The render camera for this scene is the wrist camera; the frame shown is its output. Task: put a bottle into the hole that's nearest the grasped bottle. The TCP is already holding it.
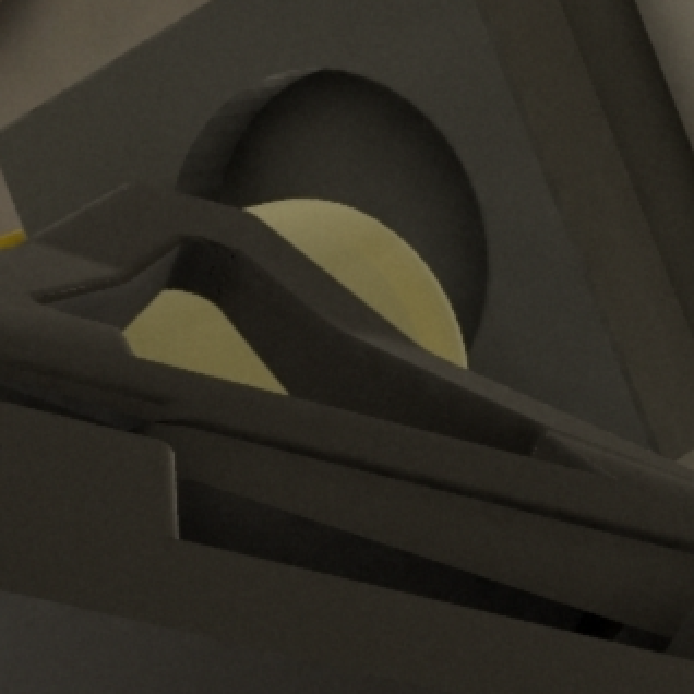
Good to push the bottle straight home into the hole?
Not yet. Tilt the bottle's rear end 4 degrees nearer to the camera, pivoting on its leading end. Move the bottle 12.6 mm toward the top of the picture. Then push it straight in.
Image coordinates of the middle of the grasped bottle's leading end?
x=325, y=366
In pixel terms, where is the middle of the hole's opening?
x=317, y=256
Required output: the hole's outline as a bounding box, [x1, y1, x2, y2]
[168, 68, 488, 436]
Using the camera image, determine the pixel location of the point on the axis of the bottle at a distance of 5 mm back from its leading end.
x=300, y=375
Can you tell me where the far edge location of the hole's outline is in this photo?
x=179, y=306
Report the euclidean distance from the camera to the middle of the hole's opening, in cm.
20.0 cm
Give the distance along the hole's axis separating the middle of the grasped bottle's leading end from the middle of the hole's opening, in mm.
6.0 mm
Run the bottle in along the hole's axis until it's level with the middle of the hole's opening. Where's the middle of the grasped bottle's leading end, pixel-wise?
x=352, y=356
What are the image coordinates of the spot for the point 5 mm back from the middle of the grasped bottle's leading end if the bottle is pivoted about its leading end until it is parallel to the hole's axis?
x=302, y=375
